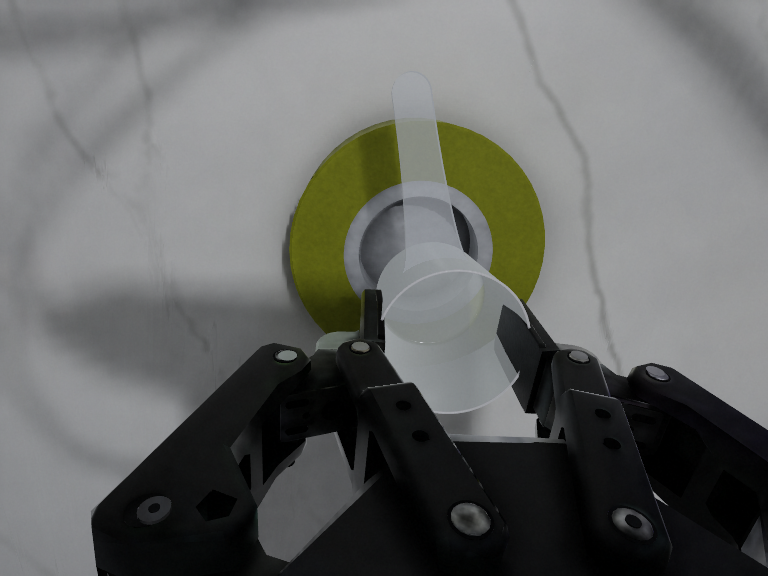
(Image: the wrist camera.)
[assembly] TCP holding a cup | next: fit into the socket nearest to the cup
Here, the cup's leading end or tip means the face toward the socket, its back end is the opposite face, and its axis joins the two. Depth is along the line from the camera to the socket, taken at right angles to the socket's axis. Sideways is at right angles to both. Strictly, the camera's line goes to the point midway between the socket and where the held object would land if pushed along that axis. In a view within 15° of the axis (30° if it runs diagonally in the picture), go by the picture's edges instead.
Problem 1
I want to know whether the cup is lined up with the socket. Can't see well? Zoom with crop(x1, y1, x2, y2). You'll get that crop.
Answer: crop(250, 130, 580, 460)
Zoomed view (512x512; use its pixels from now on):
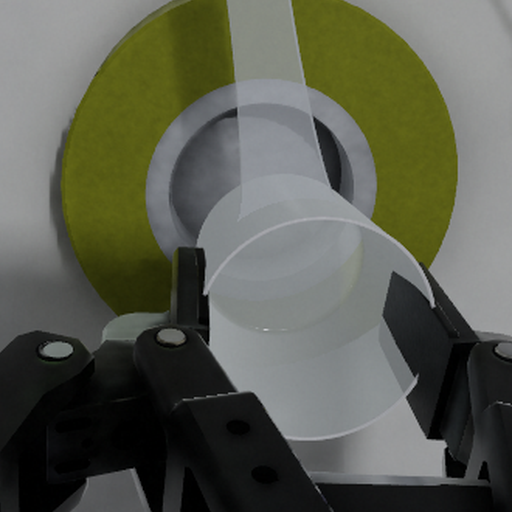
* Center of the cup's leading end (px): [279, 255]
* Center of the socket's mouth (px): [261, 195]
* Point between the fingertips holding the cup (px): [291, 286]
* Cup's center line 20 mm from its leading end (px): [292, 283]
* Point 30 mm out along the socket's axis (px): [277, 236]
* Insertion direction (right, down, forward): [-0.05, -0.37, 0.93]
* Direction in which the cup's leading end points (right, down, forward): [-0.05, -0.30, 0.95]
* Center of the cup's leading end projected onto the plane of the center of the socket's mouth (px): [273, 238]
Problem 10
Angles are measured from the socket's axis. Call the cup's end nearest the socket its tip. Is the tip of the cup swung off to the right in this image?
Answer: No.
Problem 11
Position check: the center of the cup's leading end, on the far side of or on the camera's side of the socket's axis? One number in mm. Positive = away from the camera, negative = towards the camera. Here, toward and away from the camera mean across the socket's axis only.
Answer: +13
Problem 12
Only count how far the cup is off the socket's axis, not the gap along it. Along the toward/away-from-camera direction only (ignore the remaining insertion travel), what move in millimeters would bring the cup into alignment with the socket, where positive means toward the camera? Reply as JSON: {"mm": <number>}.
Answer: {"mm": 13}
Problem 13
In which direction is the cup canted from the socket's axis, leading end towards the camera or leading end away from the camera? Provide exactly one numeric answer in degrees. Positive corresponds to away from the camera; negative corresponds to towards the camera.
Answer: +4
